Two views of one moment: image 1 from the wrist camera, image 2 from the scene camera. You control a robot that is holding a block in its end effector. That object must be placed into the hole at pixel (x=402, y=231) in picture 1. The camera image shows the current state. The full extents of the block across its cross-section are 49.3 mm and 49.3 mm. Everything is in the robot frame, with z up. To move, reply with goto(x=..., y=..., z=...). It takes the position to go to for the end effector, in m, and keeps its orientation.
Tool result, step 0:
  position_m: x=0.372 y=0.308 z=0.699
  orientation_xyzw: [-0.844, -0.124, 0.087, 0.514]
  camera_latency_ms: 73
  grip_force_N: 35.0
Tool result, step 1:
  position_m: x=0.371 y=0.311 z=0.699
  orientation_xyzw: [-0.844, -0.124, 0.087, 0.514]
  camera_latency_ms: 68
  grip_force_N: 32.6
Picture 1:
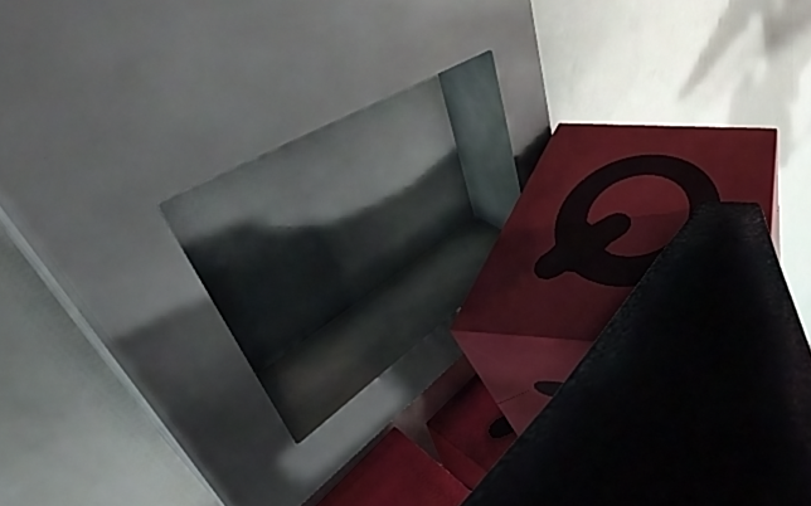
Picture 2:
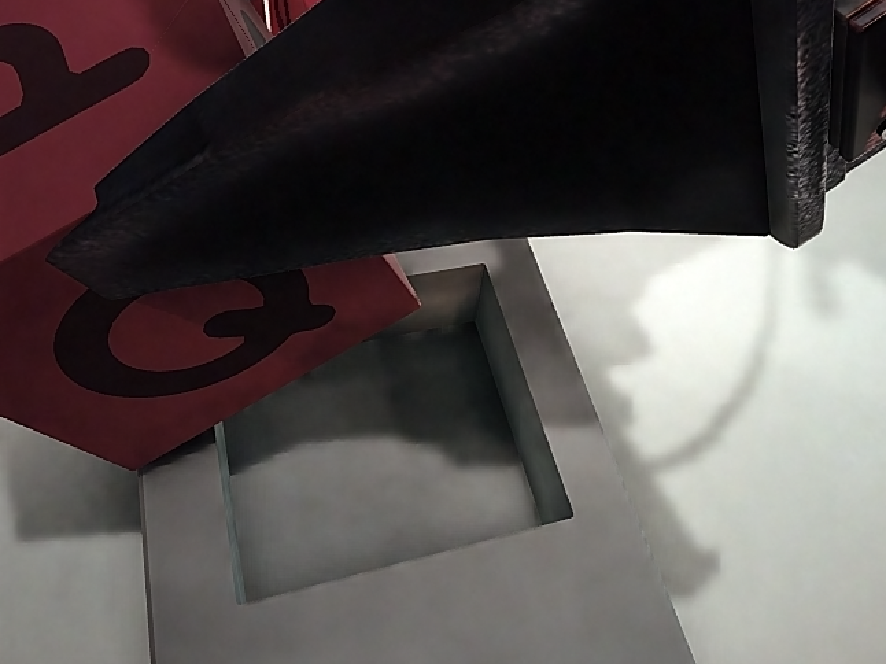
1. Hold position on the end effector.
goto(x=0.371, y=0.311, z=0.699)
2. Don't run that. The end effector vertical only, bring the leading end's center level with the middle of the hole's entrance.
goto(x=0.371, y=0.311, z=0.688)
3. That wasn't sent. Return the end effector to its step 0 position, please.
goto(x=0.372, y=0.308, z=0.699)
